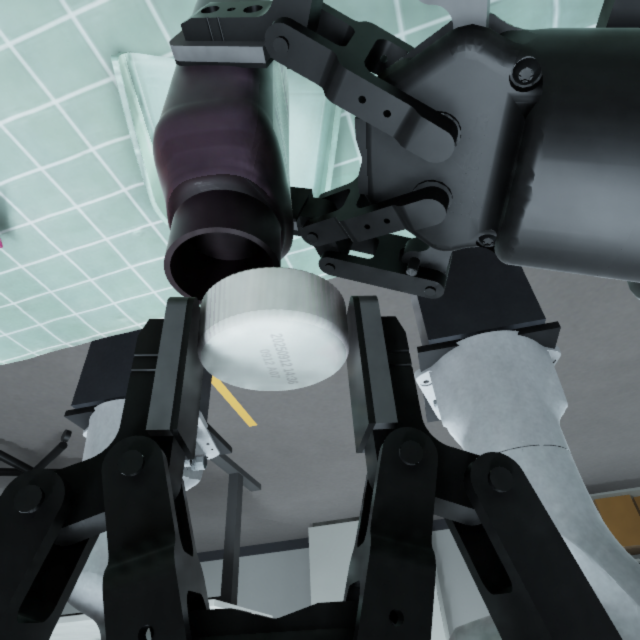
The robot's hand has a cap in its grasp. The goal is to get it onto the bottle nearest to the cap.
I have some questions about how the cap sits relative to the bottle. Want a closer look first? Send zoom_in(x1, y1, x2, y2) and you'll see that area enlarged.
zoom_in(100, 90, 470, 460)
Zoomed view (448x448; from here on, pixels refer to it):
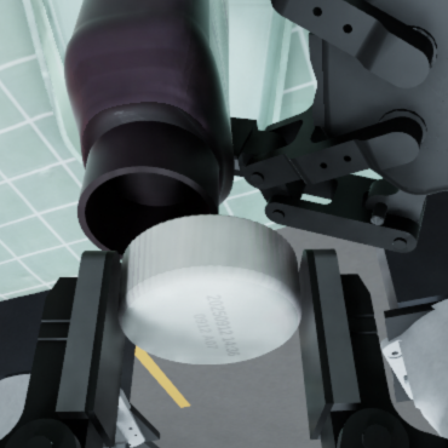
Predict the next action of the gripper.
Swing the cap's back end 5° toward the camera, pivoting on its leading end. Move the cap 15.5 mm left. Then guide it straight on.
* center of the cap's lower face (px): [210, 269]
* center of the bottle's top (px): [149, 221]
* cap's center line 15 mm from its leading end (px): [211, 324]
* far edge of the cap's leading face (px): [204, 312]
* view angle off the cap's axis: 55°
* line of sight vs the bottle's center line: 46°
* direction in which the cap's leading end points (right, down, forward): [-0.07, -0.83, 0.55]
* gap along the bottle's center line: 14.3 mm
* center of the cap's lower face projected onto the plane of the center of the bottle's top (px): [211, 226]
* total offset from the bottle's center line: 15.5 mm
